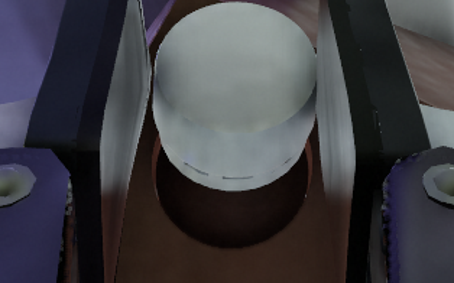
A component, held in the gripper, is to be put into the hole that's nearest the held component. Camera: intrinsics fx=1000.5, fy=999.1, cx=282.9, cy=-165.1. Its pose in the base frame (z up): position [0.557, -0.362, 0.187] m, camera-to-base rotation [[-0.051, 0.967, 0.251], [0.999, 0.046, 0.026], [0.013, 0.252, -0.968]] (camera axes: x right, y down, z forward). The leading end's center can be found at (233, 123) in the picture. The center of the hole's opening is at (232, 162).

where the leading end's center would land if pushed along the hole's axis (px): (233, 135)
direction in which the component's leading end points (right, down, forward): [-0.07, 0.77, 0.64]
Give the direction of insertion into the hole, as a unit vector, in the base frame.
[0.68, 0.00, -0.74]
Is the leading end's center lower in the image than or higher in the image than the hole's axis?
higher
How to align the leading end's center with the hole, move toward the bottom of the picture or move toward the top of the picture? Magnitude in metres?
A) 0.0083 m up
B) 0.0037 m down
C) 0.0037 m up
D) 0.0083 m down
B
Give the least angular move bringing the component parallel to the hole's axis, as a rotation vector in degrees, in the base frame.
[1, 22, 1]
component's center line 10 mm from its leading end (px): (236, 79)
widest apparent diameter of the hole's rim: 166 px
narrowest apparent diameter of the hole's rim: 160 px
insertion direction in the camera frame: [-0.04, 0.47, 0.88]
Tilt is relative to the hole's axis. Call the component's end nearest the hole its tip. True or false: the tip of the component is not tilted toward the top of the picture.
True
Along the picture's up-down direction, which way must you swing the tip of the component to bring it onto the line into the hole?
Upward
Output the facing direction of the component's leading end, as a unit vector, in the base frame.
[0.91, -0.01, -0.42]
